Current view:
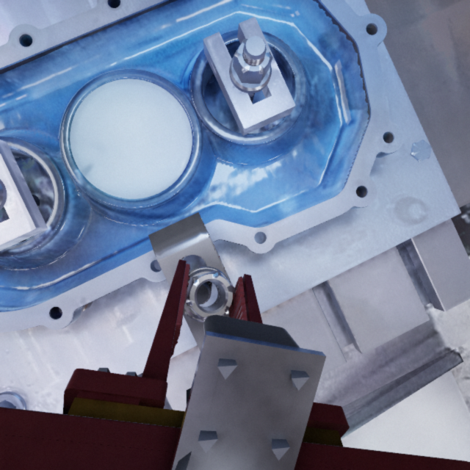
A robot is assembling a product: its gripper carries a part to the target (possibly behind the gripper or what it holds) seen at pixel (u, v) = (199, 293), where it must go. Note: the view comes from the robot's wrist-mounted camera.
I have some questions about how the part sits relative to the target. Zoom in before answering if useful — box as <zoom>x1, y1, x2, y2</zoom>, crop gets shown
<zoom>150, 240, 250, 340</zoom>
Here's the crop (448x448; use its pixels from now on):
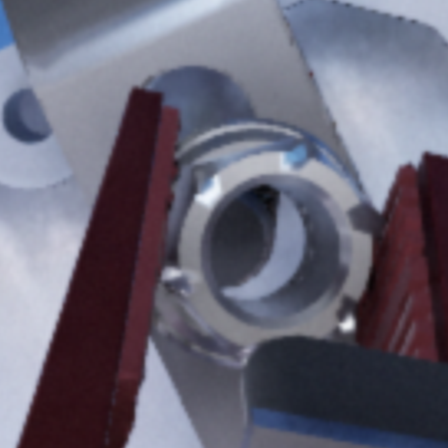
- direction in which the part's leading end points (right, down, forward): [-0.23, 0.14, 0.96]

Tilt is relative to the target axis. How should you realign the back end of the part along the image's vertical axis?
Tilt it down
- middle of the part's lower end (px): (248,240)
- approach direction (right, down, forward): [-0.06, 0.00, 1.00]
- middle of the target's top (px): (221,241)

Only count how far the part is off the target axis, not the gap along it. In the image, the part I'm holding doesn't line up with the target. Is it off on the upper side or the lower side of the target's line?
upper

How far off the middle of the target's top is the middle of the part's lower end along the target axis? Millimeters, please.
Unclear from nearly end-on: roughly 4 to 24 mm. A look from the side would help.
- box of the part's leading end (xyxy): [125, 119, 365, 364]
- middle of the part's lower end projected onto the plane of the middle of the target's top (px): (251,225)
